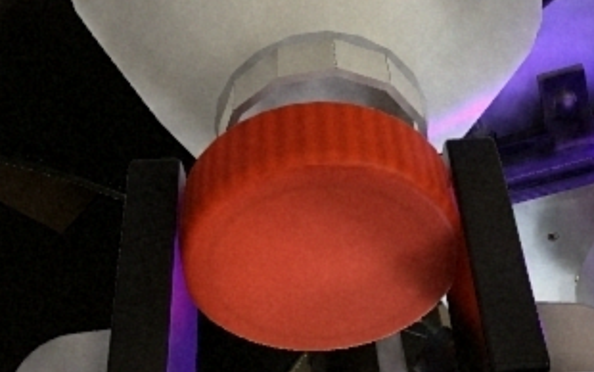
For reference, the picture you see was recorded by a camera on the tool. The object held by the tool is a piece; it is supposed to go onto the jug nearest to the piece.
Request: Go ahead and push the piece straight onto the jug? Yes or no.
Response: No. Tilt the piece's back end 5.3 degrees toward the viewer, pivoting on its leading end. Move the piece 0.2 cm to the right. Then push it straight on.
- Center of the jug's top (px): (326, 162)
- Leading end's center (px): (318, 203)
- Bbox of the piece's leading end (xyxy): [183, 96, 450, 289]
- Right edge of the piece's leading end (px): (450, 193)
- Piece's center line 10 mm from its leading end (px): (321, 252)
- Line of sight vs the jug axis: 36.0 degrees
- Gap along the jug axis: 1.0 cm
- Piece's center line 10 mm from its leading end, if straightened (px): (320, 248)
